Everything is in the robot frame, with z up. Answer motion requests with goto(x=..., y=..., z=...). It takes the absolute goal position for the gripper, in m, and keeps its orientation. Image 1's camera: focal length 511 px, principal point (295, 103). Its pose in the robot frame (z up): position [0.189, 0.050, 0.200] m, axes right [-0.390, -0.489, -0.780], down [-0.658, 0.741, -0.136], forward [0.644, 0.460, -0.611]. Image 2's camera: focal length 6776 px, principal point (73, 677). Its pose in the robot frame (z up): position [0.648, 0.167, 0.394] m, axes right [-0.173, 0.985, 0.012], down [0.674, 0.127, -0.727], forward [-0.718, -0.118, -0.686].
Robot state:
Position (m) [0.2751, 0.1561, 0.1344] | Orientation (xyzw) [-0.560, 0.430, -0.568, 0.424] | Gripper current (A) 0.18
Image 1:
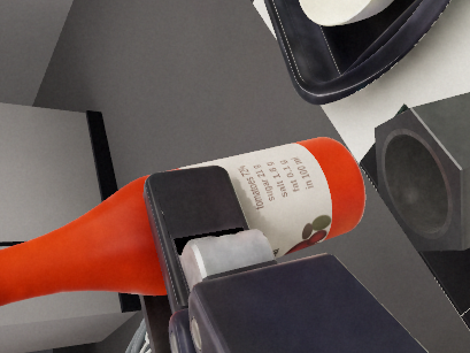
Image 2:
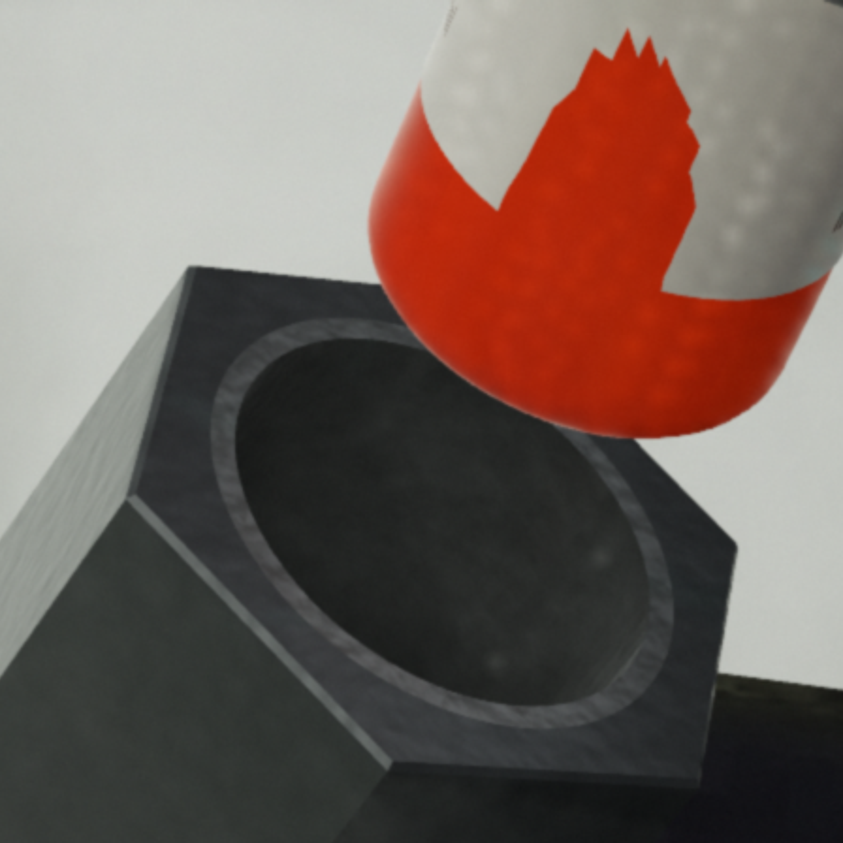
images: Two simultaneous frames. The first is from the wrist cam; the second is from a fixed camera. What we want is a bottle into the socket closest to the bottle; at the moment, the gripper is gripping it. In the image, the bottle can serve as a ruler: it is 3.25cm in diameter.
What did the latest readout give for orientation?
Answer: [-0.560, 0.430, -0.568, 0.424]
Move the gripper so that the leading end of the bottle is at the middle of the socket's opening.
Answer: goto(x=0.2690, y=0.1481, z=0.1079)
